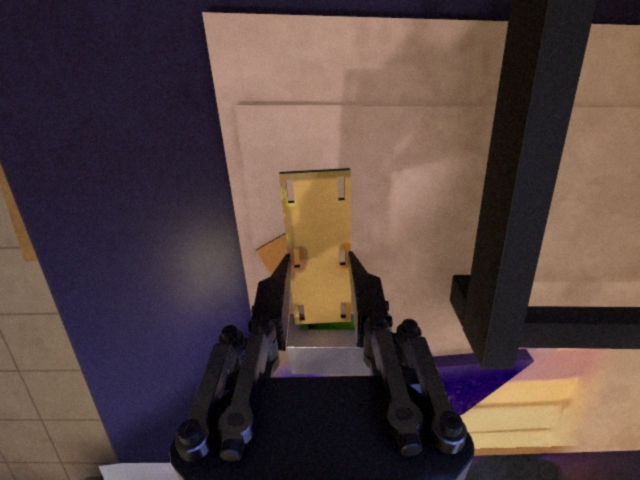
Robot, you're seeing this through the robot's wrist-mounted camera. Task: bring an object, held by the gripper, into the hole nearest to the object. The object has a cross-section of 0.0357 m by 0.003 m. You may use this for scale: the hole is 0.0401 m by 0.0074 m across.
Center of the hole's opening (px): [337, 324]
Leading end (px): [322, 321]
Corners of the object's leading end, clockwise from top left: [295, 321], [350, 318], [350, 321], [295, 324]
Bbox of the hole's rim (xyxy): [306, 319, 369, 329]
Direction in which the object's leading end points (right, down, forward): [0.04, 0.84, 0.54]
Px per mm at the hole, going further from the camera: 1.4
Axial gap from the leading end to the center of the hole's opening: 3 mm
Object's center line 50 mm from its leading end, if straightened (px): [320, 273]
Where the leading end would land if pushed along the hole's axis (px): [323, 324]

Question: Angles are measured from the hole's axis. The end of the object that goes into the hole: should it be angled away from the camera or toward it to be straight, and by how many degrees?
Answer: Away from the camera, 15°

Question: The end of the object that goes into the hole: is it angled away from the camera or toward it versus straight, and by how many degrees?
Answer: Toward the camera, 15°

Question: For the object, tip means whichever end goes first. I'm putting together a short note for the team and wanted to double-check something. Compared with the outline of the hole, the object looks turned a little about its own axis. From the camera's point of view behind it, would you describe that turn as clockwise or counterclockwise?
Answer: Counterclockwise

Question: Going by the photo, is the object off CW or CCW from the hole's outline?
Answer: It's off 4° CCW.
